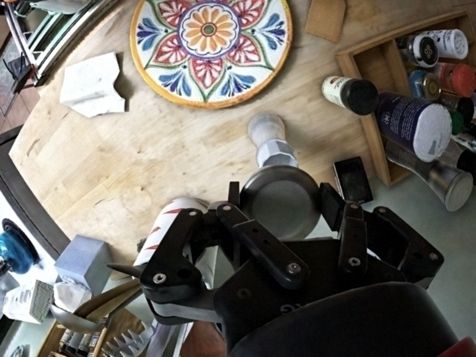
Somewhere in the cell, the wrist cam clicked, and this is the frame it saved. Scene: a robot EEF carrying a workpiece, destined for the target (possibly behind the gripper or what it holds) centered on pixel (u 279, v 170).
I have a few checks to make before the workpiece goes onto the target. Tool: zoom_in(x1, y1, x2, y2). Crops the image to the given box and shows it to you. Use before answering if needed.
zoom_in(220, 130, 360, 270)
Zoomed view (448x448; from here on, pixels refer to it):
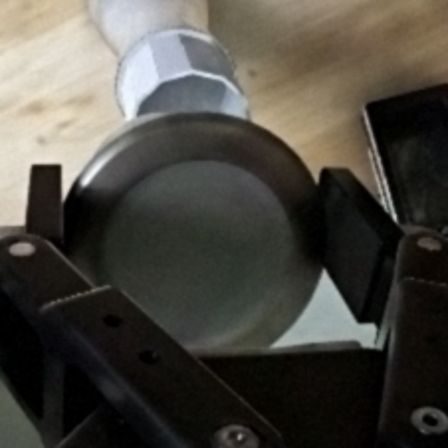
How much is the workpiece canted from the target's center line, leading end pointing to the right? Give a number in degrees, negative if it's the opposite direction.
-5
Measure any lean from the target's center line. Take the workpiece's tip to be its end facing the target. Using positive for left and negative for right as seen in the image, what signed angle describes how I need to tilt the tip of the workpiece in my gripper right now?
-5°
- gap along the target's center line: 23 mm
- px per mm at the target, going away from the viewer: 2.7
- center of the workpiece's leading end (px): (161, 188)
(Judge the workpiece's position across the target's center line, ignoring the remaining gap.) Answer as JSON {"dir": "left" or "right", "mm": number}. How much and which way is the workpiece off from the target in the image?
{"dir": "left", "mm": 14}
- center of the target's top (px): (191, 129)
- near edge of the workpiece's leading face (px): (140, 115)
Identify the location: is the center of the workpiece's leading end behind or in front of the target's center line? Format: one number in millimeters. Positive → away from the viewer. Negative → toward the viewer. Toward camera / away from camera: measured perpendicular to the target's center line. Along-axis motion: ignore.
6
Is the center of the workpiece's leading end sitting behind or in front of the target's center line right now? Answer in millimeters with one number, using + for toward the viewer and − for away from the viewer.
-6
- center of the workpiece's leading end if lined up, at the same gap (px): (201, 160)
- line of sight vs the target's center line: 26°
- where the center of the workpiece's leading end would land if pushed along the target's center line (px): (155, 155)
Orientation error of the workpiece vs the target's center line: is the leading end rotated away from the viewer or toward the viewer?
away
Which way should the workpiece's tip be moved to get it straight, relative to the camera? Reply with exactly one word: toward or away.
toward
